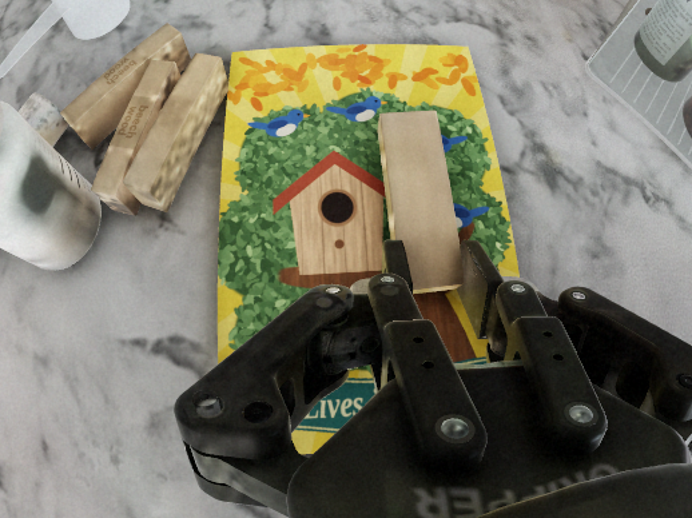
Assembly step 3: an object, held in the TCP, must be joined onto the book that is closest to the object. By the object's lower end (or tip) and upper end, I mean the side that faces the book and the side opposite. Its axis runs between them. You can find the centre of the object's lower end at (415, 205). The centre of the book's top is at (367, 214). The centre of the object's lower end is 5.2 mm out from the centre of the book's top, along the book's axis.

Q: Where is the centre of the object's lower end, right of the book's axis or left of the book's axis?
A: right
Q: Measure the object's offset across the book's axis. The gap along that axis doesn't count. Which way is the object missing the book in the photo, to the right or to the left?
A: It's missing it to the right.
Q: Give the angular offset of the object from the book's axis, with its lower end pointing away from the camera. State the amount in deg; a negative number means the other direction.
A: +4
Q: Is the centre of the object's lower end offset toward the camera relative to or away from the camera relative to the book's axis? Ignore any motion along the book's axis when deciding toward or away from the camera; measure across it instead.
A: away
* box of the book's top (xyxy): [221, 45, 539, 455]
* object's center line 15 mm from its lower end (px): (421, 192)
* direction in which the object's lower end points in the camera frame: [-0.02, 0.28, 0.96]
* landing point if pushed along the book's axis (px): (413, 210)
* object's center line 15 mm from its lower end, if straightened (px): (421, 190)
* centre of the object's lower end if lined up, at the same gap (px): (368, 209)
